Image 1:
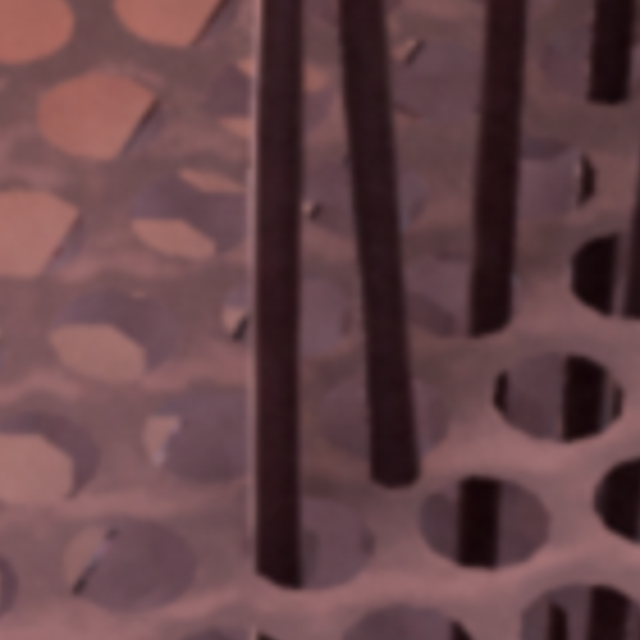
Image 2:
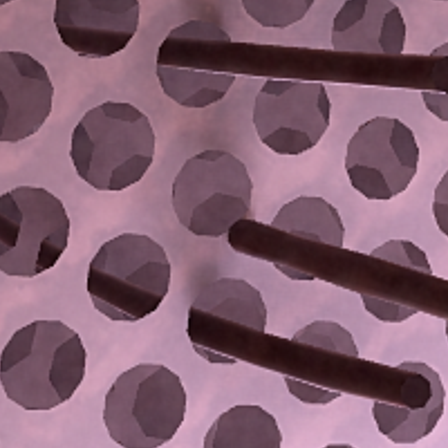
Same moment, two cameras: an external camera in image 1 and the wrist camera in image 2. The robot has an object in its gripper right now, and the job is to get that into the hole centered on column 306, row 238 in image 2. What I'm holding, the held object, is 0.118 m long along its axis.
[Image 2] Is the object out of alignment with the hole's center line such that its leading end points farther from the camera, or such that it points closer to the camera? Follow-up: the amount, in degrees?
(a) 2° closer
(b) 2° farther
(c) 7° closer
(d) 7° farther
d
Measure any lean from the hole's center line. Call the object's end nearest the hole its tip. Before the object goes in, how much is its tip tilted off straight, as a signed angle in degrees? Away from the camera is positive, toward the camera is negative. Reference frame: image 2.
+7°
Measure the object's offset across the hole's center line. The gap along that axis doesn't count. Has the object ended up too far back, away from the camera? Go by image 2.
No
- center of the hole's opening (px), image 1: [484, 523]
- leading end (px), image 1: [395, 472]
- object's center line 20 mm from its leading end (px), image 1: [376, 207]
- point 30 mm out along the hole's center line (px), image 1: [502, 150]
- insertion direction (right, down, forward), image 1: [-0.06, 0.73, 0.68]
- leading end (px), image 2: [244, 235]
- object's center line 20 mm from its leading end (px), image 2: [320, 259]
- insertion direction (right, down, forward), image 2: [-0.50, -0.02, 0.87]
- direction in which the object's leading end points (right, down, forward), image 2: [-0.39, 0.01, 0.92]
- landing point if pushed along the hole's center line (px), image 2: [242, 235]
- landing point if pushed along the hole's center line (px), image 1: [395, 476]
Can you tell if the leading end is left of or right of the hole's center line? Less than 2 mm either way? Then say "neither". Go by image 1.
left
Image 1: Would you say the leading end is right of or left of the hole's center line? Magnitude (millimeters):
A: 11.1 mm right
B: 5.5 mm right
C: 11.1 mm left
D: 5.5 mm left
D
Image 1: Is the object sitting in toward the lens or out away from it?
out
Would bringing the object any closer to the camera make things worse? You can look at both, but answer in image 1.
No
